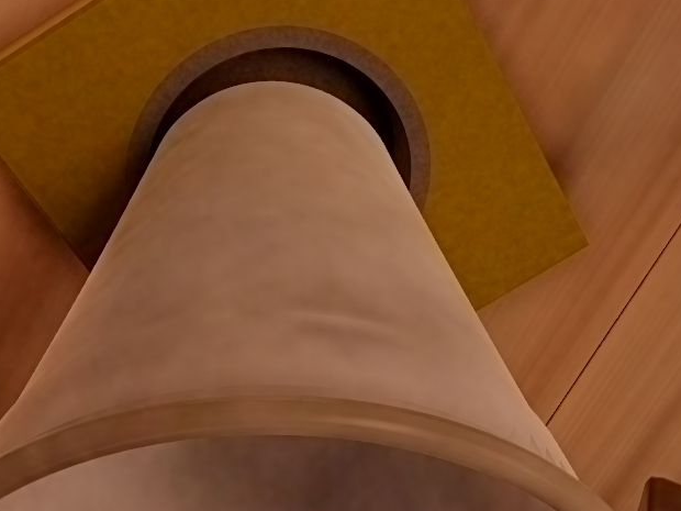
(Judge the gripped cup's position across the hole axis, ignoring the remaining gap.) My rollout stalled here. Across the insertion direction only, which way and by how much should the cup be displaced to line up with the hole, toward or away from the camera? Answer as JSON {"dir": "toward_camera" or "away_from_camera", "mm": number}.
{"dir": "away_from_camera", "mm": 1.6}
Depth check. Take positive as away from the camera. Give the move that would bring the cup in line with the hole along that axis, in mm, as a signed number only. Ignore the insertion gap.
+1.6
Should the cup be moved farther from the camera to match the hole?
Yes
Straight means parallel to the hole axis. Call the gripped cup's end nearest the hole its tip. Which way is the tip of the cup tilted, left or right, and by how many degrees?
Right, 10 degrees
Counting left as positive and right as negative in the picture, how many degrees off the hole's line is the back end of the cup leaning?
10°
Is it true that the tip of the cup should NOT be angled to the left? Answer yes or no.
no
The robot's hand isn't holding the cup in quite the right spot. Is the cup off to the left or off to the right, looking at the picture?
It's off to the left.
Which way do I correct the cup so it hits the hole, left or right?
right
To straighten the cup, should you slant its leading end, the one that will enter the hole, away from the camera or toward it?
away
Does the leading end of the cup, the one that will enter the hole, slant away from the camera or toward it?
toward
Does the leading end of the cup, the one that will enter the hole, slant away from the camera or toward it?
toward
